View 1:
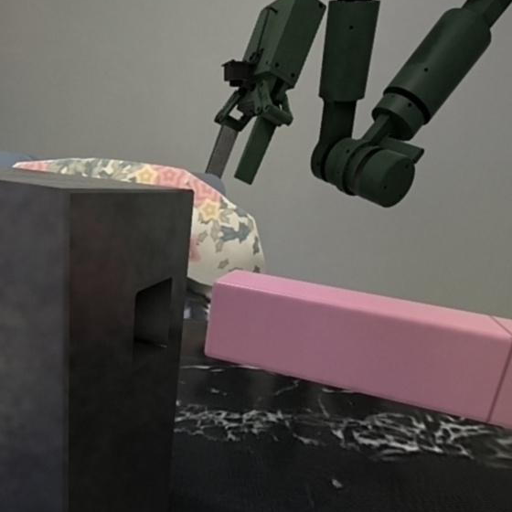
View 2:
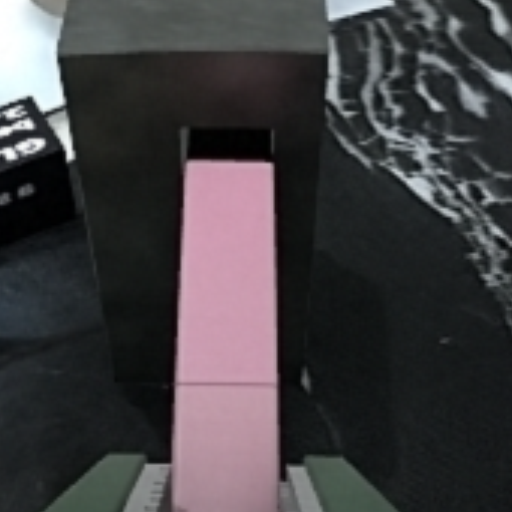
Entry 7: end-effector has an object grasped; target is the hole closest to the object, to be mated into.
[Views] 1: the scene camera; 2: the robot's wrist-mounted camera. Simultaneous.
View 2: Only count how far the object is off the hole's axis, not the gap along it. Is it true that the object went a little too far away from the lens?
No

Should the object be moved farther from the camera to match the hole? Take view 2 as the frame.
Yes

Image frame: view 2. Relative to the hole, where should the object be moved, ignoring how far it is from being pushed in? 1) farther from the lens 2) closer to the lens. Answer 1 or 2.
1
